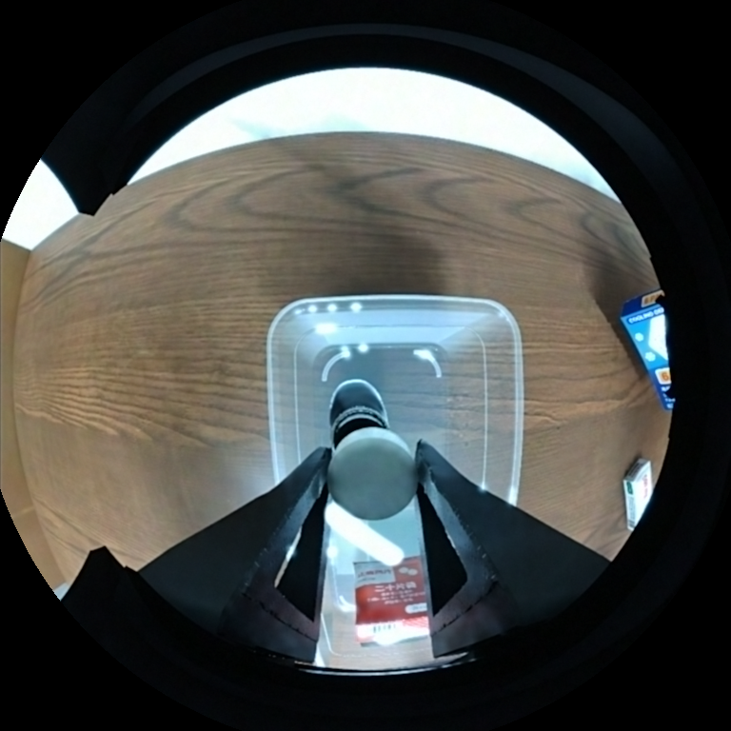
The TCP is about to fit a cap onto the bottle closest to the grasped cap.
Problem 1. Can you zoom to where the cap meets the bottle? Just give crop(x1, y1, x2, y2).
crop(290, 390, 430, 530)
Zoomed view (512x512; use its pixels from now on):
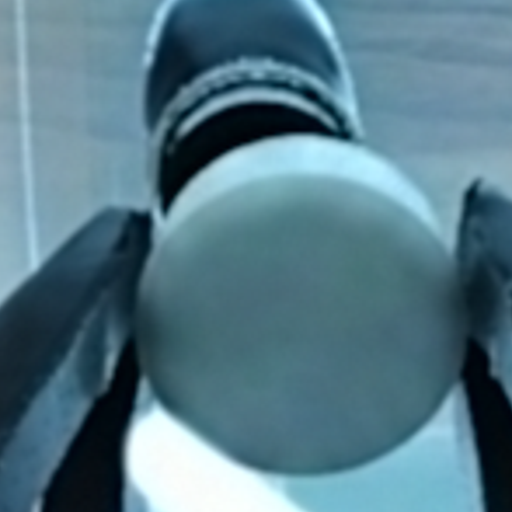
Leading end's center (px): [301, 280]
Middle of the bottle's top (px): [261, 200]
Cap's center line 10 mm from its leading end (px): [301, 316]
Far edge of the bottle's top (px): [278, 293]
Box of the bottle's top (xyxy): [158, 99, 363, 294]
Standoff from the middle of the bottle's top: 20.6 mm
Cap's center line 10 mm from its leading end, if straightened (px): [310, 317]
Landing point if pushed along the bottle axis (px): [288, 223]
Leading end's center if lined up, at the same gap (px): [268, 253]
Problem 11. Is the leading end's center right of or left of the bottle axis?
Right
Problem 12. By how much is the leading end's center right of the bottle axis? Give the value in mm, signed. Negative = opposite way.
2.7
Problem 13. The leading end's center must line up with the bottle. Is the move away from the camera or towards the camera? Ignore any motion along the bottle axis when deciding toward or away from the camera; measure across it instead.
Towards
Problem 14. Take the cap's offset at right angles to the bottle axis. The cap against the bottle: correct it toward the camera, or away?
toward the camera
